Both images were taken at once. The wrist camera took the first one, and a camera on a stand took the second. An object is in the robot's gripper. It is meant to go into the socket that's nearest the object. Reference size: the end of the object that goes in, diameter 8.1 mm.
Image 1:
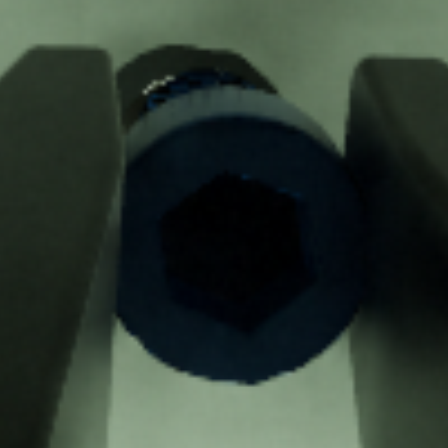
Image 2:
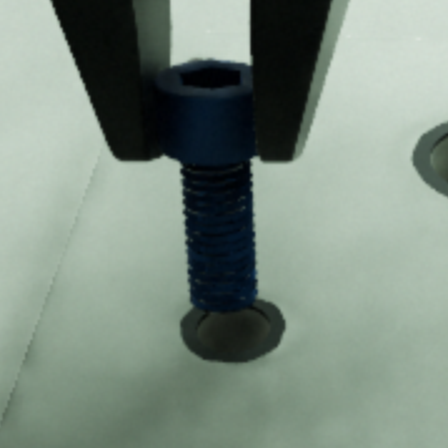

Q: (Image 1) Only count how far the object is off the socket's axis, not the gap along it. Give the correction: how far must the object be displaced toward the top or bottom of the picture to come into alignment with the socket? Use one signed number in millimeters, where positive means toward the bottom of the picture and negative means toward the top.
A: +0.7 mm

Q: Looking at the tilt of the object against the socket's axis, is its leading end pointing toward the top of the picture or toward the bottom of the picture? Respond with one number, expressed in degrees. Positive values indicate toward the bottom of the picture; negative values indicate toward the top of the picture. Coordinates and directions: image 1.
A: -12

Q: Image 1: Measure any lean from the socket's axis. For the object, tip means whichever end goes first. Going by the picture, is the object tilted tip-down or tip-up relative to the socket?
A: tip-up
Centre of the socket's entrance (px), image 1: (190, 150)
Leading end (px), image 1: (205, 136)
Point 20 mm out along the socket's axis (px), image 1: (210, 144)
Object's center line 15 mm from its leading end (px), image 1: (220, 190)
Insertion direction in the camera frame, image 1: [0.01, 0.14, 0.99]
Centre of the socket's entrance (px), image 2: (233, 327)
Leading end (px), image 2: (224, 299)
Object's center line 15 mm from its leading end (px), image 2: (217, 185)
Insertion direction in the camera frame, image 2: [-0.03, 0.75, 0.67]
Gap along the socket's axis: 5.2 mm
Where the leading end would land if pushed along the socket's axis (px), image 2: (227, 331)
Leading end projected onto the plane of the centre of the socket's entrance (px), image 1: (200, 137)
